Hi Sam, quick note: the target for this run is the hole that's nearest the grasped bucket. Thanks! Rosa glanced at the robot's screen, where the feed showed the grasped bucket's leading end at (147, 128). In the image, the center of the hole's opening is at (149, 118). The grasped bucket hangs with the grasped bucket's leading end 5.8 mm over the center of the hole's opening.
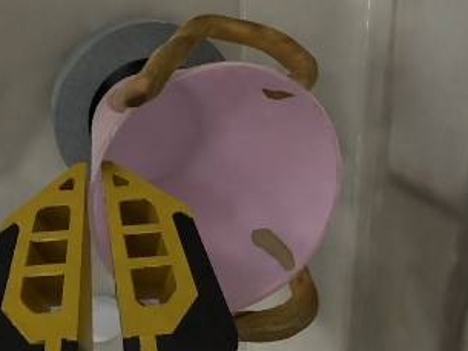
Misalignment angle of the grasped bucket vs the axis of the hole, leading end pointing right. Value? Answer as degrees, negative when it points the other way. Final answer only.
-1
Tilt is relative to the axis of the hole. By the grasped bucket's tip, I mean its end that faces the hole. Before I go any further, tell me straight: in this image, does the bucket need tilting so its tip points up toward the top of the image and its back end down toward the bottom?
Yes
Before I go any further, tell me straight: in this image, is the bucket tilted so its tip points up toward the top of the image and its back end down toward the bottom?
No
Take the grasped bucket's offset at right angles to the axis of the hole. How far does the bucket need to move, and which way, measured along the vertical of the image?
4.2 mm toward the top
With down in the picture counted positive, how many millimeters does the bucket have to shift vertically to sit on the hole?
-4.2 mm
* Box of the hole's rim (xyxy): [88, 57, 207, 174]
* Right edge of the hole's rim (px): (207, 115)
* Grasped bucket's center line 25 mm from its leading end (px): (161, 141)
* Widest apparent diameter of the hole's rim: 123 px
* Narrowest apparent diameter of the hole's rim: 112 px
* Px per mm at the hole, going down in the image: 1.5
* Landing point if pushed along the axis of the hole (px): (144, 124)
